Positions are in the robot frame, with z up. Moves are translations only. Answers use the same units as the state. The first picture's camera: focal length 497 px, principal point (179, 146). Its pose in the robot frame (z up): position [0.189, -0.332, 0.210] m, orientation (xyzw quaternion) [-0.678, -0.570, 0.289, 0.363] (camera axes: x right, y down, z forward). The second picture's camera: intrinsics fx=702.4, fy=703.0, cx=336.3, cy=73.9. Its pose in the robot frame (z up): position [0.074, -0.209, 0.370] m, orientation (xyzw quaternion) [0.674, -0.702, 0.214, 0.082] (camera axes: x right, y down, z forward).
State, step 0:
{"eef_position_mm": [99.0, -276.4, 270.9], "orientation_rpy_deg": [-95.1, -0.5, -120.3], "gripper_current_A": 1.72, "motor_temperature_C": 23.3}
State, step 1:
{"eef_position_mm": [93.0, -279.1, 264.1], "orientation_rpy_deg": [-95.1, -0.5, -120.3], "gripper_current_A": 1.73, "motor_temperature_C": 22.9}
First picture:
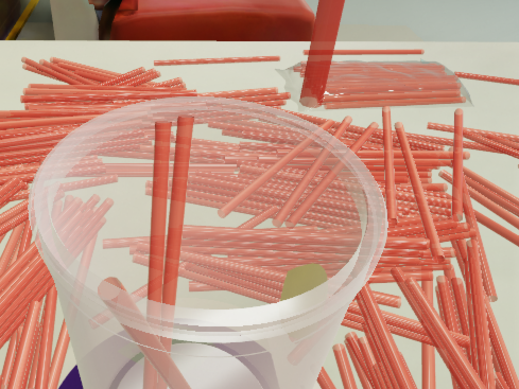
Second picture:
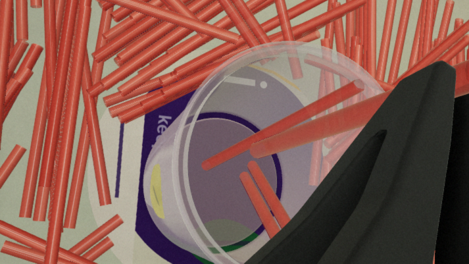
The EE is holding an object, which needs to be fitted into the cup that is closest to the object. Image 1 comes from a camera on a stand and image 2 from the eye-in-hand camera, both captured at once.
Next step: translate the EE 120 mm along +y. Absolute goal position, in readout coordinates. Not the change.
[93.0, -159.1, 264.1]
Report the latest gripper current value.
1.73 A
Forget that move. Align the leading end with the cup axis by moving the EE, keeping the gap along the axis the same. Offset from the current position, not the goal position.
[-3.7, -24.0, 0.0]
